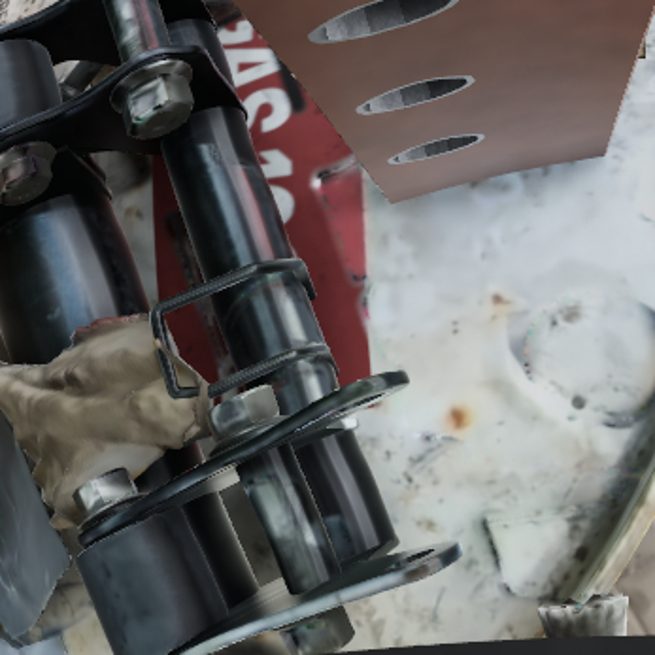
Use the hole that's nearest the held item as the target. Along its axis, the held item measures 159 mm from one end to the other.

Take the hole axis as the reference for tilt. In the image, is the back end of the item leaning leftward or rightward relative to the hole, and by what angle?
Leftward, 9°
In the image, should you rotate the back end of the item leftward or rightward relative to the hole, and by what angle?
Rightward, 9°
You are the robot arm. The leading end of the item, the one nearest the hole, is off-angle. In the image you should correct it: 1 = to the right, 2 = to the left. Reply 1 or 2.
2
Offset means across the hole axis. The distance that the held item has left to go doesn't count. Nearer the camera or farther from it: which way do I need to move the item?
Farther from it.
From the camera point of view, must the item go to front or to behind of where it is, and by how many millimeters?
To behind, 7.1 mm
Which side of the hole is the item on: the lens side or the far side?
the lens side
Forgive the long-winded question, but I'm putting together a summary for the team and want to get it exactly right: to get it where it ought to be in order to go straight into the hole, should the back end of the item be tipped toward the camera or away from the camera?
Toward
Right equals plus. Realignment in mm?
-5.8 mm
